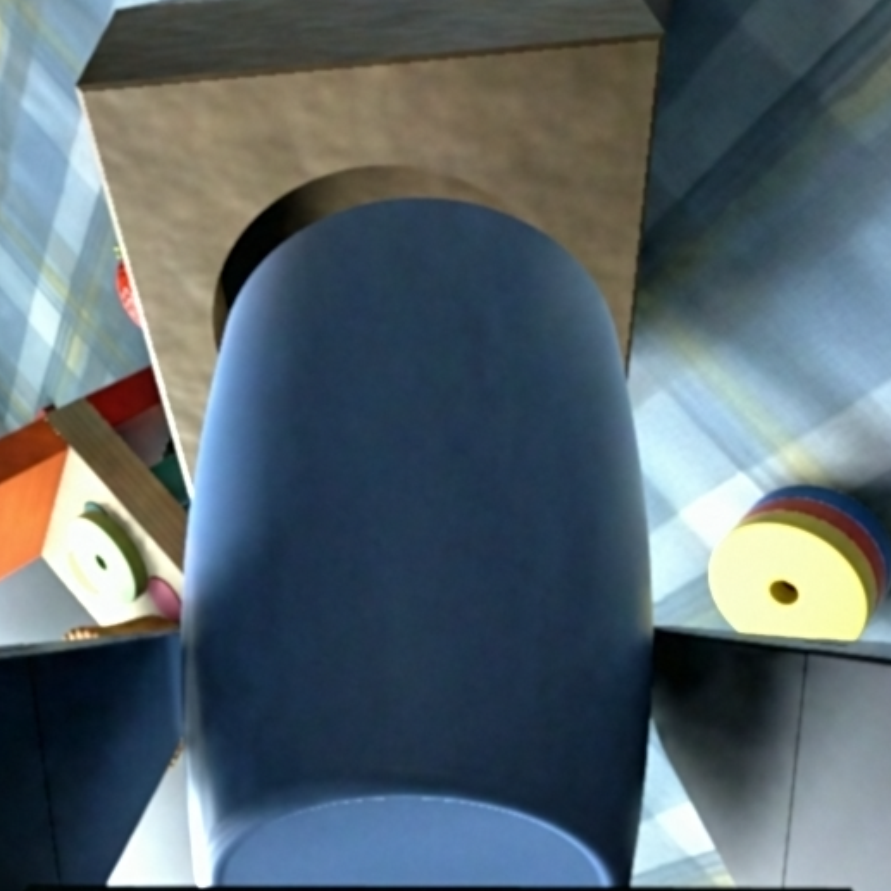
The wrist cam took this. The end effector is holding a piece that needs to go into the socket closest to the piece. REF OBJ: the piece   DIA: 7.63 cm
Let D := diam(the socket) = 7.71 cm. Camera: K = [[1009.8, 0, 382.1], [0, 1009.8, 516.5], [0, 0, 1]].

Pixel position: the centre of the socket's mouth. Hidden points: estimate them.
(385, 330)

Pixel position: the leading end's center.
(418, 379)

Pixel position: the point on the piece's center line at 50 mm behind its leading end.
(416, 564)

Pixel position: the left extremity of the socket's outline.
(215, 343)

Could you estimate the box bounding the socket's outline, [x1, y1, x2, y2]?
[212, 166, 557, 461]

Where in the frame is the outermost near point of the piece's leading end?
(408, 194)

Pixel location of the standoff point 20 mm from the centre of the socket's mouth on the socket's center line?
(387, 383)

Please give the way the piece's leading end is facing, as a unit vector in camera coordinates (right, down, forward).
[0.03, -0.69, 0.73]

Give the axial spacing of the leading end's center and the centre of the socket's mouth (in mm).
32.4 mm

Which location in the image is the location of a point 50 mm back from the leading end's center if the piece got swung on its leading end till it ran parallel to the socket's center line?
(434, 563)

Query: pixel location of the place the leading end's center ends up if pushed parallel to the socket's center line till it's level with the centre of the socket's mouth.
(411, 293)

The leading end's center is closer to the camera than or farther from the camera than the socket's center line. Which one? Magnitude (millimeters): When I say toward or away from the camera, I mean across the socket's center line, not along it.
closer, 9.2 mm

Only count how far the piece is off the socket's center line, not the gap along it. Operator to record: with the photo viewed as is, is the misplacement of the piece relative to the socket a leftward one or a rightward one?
Rightward

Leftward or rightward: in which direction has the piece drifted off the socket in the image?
Rightward
